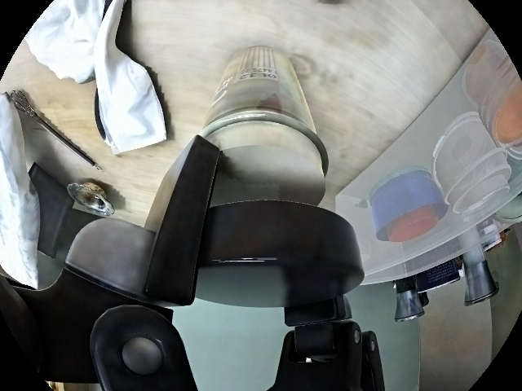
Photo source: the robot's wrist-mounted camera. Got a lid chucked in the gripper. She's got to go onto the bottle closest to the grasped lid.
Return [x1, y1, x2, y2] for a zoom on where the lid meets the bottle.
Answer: [70, 71, 390, 391]
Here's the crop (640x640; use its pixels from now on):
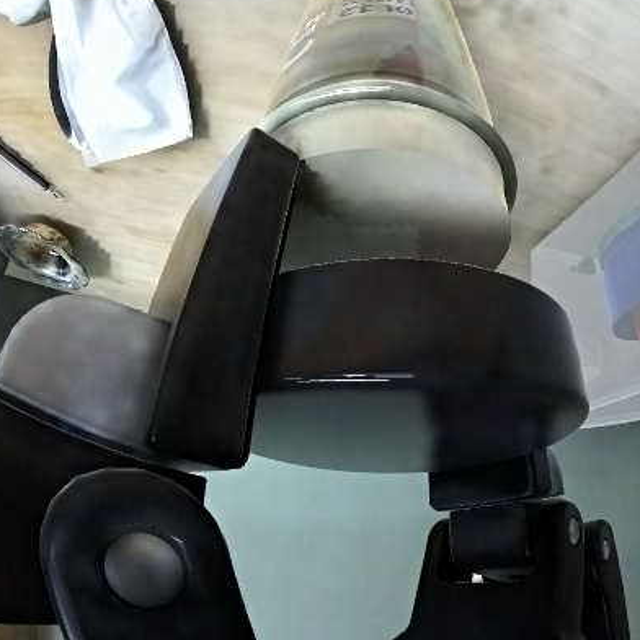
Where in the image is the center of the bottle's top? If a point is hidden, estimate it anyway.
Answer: [373, 251]
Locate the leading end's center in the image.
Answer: [390, 369]
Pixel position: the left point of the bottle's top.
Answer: [241, 250]
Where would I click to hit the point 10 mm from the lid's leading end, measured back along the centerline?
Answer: [390, 439]
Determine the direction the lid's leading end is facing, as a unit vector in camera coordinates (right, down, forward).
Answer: [0.01, -0.76, 0.65]
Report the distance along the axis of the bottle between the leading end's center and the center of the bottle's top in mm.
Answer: 19.8 mm
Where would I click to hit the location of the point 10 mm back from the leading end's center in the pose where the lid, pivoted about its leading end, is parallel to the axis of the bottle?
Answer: [390, 440]
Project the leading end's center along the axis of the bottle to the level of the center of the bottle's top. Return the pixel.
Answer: [390, 250]
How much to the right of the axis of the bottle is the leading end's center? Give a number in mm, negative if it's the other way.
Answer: +2.7
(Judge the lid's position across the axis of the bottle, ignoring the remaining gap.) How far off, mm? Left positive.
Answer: -2.7 mm
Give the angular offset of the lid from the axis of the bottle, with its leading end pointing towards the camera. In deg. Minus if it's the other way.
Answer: -7
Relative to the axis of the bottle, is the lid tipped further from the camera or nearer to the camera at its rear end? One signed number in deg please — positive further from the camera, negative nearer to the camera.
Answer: -7
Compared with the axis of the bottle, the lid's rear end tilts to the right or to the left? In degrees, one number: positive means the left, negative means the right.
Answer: 0
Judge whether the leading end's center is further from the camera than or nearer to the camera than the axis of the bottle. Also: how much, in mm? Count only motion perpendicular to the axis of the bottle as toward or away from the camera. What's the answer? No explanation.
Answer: Nearer, 0.6 mm
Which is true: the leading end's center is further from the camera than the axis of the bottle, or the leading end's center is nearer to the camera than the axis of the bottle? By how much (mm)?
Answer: Nearer, 0.6 mm
